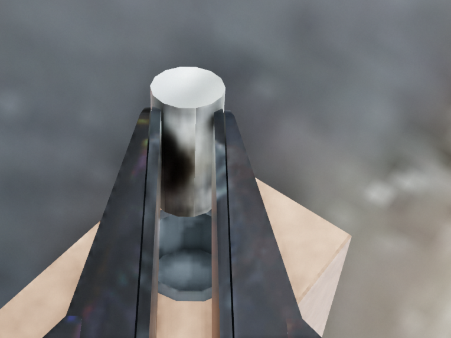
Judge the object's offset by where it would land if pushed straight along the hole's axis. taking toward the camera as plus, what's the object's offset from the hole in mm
+3 mm
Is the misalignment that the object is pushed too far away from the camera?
No
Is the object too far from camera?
No
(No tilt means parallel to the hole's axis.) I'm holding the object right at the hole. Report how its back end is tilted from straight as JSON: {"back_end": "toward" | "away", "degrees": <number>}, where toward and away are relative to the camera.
{"back_end": "away", "degrees": 9}
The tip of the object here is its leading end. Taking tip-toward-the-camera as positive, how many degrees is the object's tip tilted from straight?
9 degrees
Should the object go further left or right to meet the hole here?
right
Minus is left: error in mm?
-1 mm
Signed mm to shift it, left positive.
-1 mm
